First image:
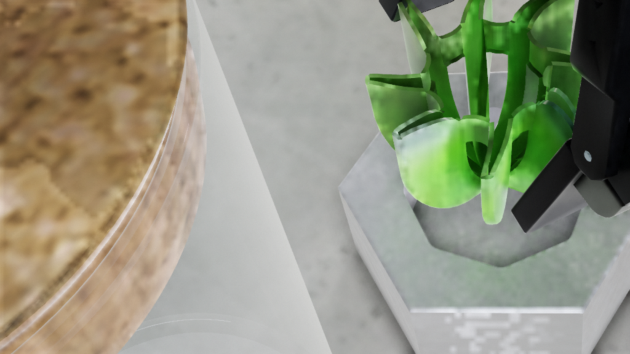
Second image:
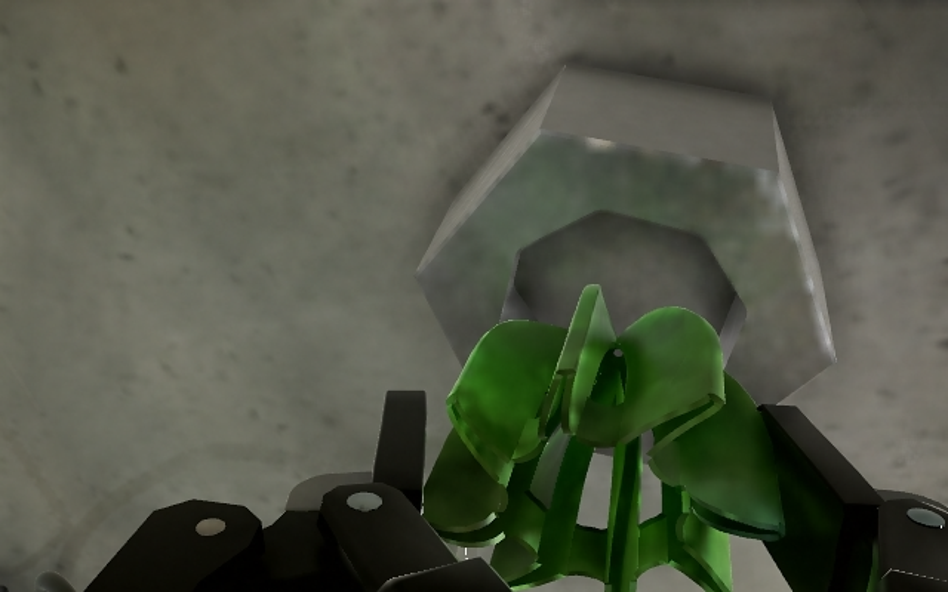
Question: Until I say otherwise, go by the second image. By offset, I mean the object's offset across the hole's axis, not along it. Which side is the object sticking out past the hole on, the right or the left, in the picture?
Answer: right
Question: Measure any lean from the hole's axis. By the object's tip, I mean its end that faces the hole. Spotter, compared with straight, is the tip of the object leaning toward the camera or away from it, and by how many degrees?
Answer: Away from the camera, 2°
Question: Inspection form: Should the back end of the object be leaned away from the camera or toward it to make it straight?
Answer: The back end should be leaned 2° away from the camera.
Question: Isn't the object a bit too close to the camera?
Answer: No
